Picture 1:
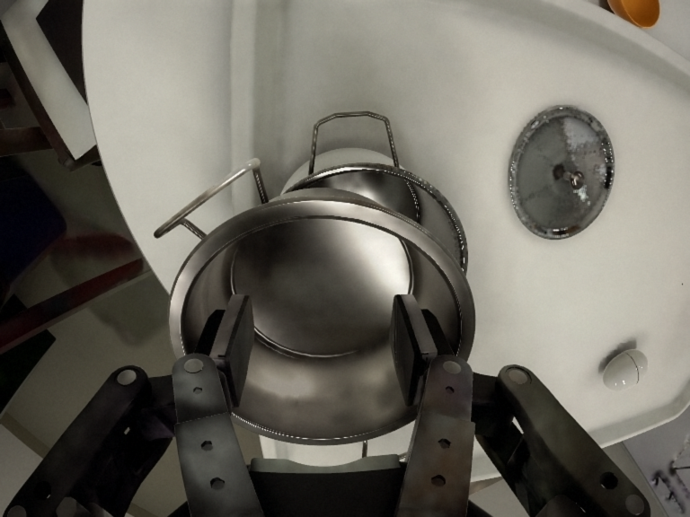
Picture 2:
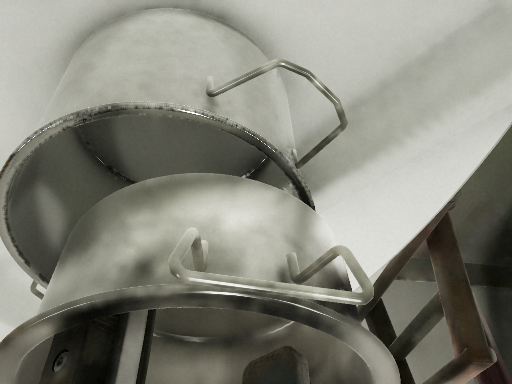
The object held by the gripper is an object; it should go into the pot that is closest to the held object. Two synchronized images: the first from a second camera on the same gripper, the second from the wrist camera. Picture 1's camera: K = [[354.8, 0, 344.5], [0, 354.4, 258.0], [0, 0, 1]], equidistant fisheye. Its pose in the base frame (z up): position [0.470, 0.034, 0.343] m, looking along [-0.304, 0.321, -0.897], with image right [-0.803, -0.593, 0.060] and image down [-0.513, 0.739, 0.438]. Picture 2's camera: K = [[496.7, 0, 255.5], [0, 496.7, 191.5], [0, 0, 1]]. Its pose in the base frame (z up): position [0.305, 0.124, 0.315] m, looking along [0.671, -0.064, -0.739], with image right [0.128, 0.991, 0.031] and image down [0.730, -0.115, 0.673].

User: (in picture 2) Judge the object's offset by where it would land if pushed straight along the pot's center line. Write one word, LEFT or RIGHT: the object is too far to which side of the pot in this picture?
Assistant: RIGHT
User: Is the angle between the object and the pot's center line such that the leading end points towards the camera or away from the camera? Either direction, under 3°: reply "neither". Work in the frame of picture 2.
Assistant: neither
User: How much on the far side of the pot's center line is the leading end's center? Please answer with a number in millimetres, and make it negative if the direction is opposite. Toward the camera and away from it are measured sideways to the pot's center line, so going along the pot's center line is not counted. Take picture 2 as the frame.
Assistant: 8.5
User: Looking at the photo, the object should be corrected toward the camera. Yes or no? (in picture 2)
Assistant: Yes
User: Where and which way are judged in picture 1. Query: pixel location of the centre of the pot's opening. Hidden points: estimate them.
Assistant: (361, 276)
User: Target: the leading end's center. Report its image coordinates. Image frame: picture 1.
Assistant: (321, 285)
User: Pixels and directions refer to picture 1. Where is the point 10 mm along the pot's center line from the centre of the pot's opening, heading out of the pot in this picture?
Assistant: (364, 288)
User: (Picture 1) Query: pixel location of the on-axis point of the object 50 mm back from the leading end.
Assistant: (321, 366)
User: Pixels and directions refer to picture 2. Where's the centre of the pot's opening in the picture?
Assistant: (160, 239)
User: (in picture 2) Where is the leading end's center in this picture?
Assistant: (206, 268)
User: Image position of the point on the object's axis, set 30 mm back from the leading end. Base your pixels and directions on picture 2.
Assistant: (201, 354)
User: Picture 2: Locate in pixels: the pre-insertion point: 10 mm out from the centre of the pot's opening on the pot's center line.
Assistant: (157, 265)
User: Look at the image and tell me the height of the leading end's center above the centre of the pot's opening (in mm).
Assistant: 2.8 mm
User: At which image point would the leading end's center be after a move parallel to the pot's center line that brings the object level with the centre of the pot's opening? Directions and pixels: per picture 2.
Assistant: (207, 261)
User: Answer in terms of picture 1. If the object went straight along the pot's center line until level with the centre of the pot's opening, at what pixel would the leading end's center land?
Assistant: (321, 281)
